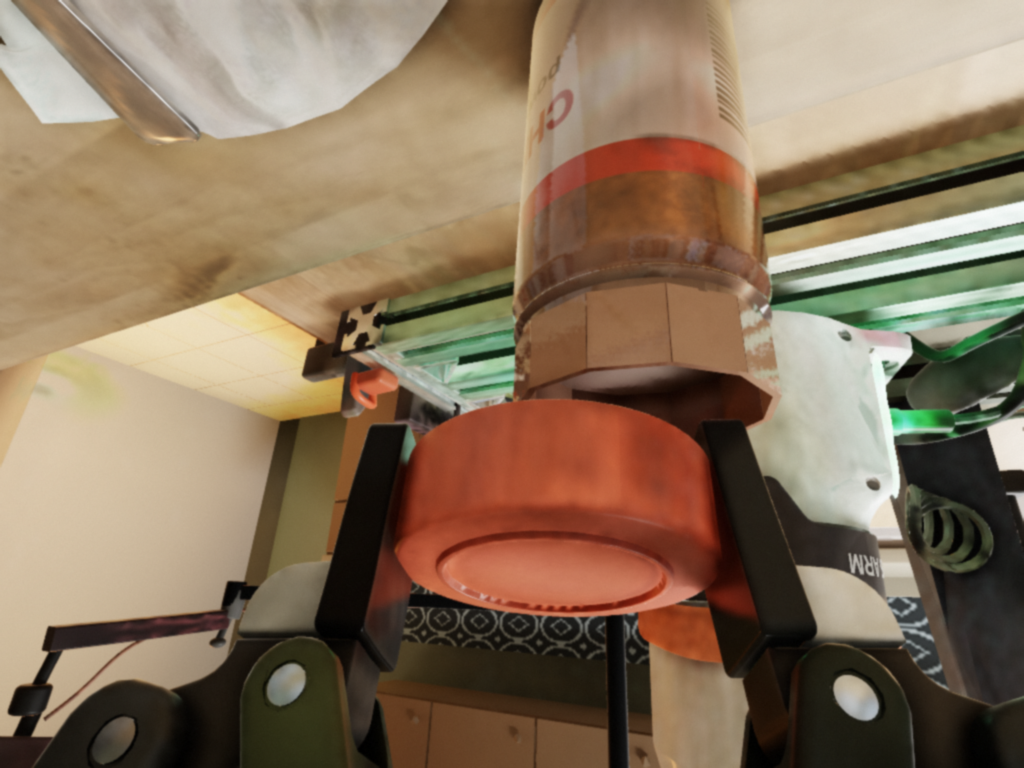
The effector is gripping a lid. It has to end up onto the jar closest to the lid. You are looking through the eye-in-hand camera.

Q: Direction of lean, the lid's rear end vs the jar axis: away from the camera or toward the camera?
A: toward
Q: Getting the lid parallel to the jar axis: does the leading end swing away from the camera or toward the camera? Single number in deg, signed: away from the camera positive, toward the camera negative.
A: -15
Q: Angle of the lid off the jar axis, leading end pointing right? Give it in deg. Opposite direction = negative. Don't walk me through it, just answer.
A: -1
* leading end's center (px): (555, 484)
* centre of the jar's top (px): (639, 415)
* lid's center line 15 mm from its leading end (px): (554, 562)
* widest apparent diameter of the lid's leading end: 303 px
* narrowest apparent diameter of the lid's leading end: 141 px
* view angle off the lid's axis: 63°
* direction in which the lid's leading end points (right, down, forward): [0.06, -0.79, 0.61]
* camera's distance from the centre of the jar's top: 10.6 cm
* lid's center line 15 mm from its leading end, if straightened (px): (554, 567)
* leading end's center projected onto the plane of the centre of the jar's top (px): (556, 416)
